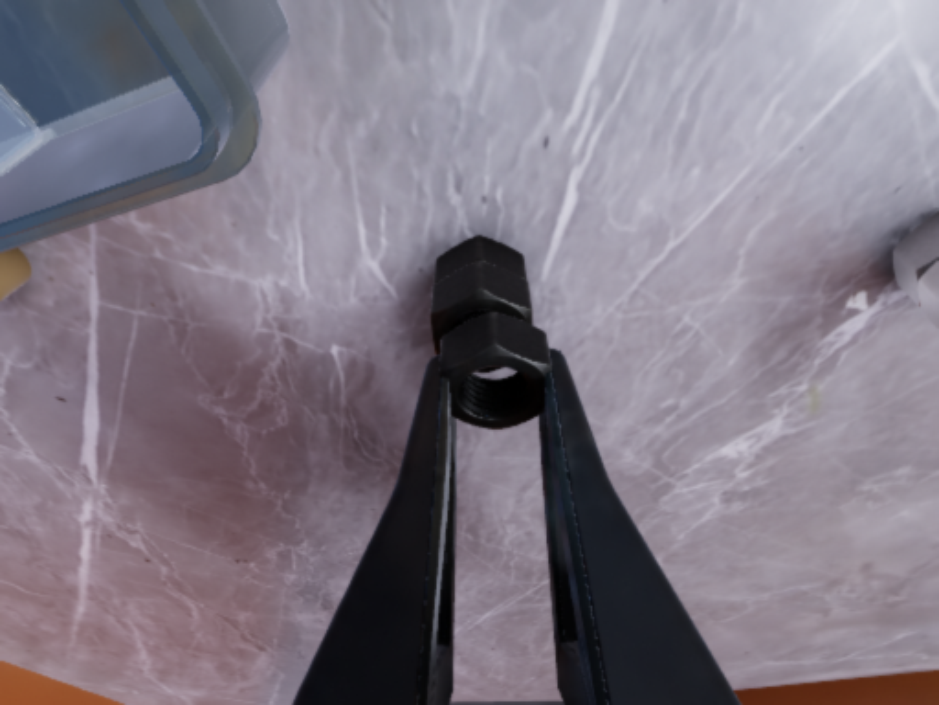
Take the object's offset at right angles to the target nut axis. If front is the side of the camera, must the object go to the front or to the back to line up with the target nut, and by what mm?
To the front, 2.1 mm.
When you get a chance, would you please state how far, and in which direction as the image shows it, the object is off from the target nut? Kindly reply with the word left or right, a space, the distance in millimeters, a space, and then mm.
right 2.6 mm
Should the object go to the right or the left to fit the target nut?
It should go to the left.
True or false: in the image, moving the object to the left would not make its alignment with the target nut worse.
True
